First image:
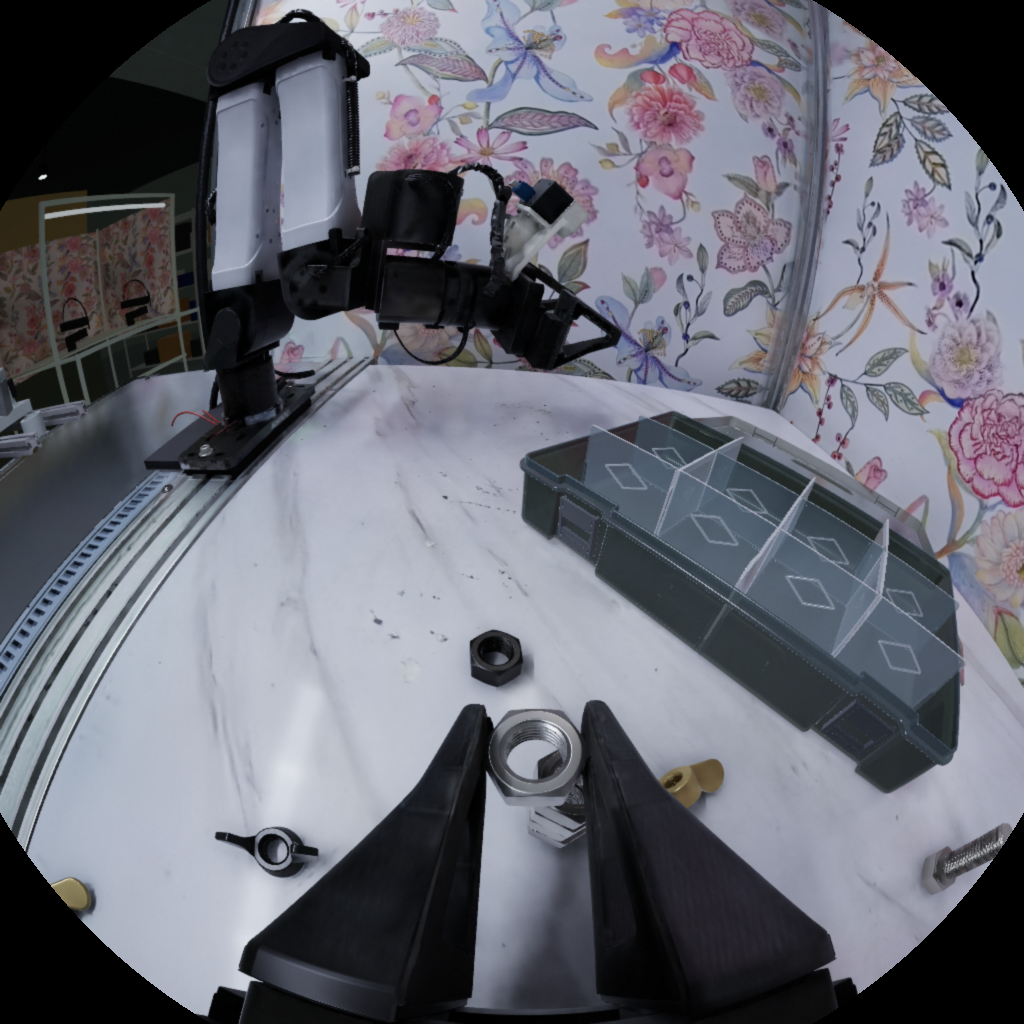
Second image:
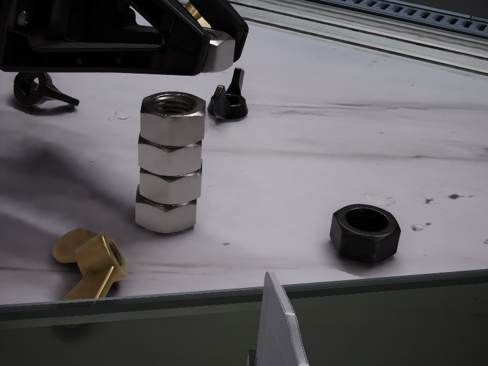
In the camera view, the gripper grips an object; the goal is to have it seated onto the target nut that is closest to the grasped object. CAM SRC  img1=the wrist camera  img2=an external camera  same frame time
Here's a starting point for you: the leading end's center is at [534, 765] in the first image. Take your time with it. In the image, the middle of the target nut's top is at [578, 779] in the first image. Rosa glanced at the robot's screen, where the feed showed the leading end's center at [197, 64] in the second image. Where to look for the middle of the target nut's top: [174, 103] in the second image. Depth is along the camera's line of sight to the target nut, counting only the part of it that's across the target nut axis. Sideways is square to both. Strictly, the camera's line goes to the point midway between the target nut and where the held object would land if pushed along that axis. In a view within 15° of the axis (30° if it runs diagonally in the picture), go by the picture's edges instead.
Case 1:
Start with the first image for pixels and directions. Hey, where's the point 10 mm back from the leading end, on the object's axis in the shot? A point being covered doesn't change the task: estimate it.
[535, 753]
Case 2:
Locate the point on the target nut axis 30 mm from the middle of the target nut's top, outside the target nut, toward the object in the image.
[606, 739]
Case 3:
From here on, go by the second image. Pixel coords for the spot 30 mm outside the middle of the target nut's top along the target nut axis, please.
[177, 23]
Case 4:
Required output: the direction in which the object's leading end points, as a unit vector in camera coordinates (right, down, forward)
[-0.11, 0.91, 0.40]
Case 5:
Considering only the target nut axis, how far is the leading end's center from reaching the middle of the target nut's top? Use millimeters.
11 mm
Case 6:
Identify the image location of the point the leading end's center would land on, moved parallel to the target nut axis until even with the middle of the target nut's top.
[195, 91]
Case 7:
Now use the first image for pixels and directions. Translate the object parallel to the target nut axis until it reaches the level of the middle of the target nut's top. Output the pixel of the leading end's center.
[529, 777]
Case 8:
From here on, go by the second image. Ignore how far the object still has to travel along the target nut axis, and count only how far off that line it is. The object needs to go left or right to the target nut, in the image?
Left
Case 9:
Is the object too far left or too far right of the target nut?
right
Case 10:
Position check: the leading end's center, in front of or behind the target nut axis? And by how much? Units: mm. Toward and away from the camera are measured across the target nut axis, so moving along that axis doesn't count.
12 mm behind
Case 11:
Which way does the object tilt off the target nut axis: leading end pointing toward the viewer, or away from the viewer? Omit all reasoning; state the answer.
toward
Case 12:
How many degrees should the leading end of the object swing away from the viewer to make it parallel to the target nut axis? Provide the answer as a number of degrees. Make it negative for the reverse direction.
+6
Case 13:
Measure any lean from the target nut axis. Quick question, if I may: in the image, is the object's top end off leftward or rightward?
It is off 2° rightward.
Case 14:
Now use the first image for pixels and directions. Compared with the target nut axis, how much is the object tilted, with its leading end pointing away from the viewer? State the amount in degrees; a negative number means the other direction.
+4
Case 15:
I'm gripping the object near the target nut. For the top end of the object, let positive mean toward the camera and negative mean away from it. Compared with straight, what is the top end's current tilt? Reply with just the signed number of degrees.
4
